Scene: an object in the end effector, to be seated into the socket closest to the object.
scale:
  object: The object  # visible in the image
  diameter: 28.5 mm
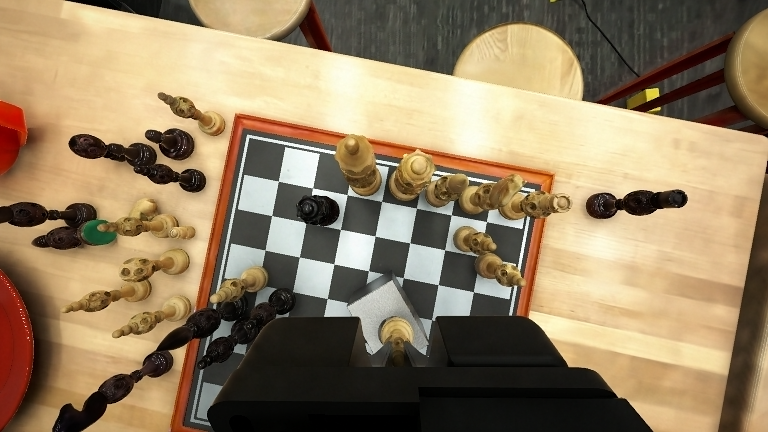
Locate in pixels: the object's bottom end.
x=396, y=334
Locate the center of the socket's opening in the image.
x=394, y=333
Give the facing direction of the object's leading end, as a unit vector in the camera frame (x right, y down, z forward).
[0.04, 0.25, 0.97]
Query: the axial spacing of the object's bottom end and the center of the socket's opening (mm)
12 mm
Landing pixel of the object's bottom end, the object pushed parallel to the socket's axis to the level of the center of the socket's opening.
x=396, y=328
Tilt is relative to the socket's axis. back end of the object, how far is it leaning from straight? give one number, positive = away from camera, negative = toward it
-13.3°
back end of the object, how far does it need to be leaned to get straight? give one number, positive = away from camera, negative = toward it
+13.3°
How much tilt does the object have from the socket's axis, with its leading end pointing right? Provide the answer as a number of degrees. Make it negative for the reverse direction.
0.6
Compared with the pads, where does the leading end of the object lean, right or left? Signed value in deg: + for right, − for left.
-0.4
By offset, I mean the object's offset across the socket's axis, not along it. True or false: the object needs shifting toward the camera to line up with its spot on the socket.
False
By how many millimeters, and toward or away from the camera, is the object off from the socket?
4 mm toward the camera.
